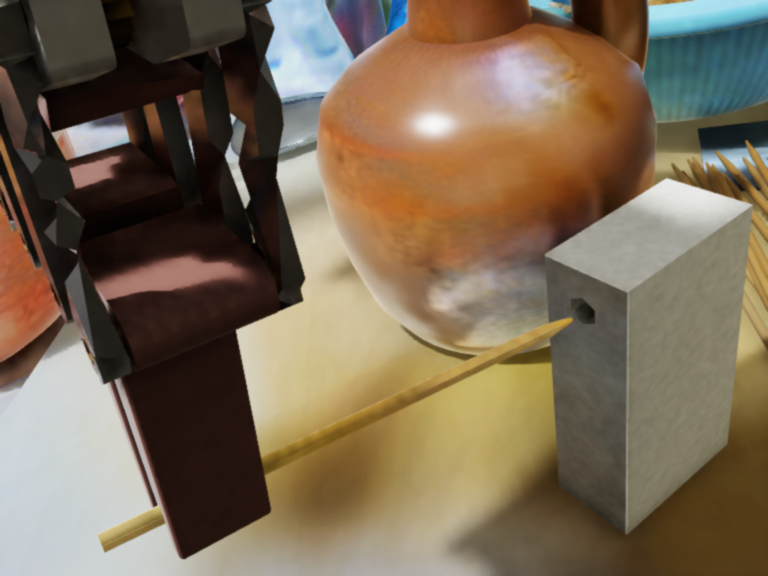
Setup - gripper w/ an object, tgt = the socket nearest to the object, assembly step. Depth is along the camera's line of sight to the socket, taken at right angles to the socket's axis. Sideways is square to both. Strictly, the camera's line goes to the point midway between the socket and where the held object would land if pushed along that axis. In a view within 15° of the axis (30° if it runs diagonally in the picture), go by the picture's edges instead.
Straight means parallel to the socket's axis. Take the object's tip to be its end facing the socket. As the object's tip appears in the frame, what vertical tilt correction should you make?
Tip tilted up

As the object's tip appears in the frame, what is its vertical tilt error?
Tip tilted down

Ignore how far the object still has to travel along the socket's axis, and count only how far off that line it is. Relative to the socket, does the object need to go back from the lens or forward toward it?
Back from the lens, 0.8 mm.

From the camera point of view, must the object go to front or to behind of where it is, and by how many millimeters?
To behind, 0.8 mm

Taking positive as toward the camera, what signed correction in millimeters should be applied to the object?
-0.8 mm
